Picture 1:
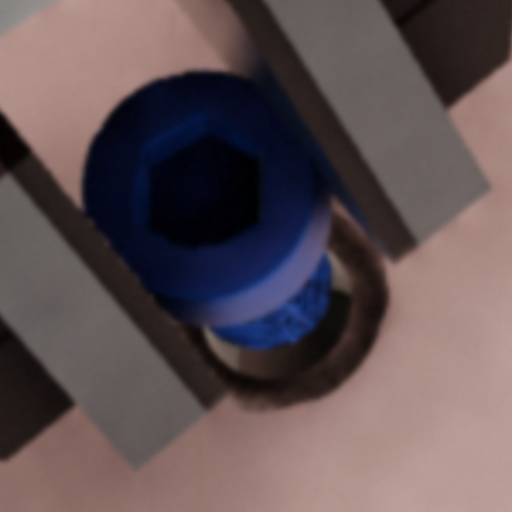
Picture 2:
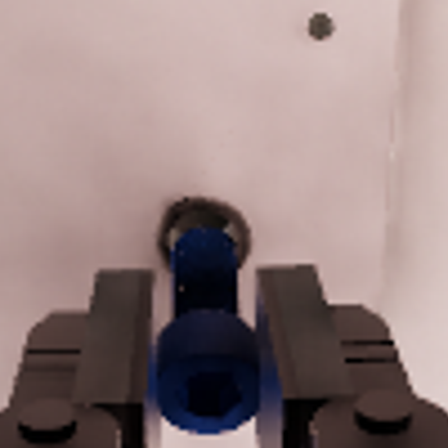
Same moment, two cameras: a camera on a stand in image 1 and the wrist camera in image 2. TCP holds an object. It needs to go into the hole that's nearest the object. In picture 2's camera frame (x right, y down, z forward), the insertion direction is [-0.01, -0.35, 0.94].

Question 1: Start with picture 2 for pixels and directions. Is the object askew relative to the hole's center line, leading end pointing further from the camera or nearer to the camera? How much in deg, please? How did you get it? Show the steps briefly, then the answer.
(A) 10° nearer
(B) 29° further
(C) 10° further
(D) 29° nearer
If it were straight, the object would be seen about 26° from end-on
It's seen about 36° from end-on
Its rear end leans 36 - 26 = 10° further from the camera, so its leading end points nearer to the camera
=> A
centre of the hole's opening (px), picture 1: (276, 304)
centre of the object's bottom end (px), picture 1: (260, 280)
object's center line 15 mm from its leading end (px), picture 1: (228, 230)
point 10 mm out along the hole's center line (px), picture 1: (237, 247)
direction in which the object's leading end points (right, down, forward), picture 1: [0.13, 0.17, 0.98]
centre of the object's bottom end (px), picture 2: (203, 250)
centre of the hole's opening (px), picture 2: (202, 240)
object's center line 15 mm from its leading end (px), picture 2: (206, 323)
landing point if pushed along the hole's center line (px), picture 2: (202, 238)
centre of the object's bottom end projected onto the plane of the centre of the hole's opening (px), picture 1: (273, 300)
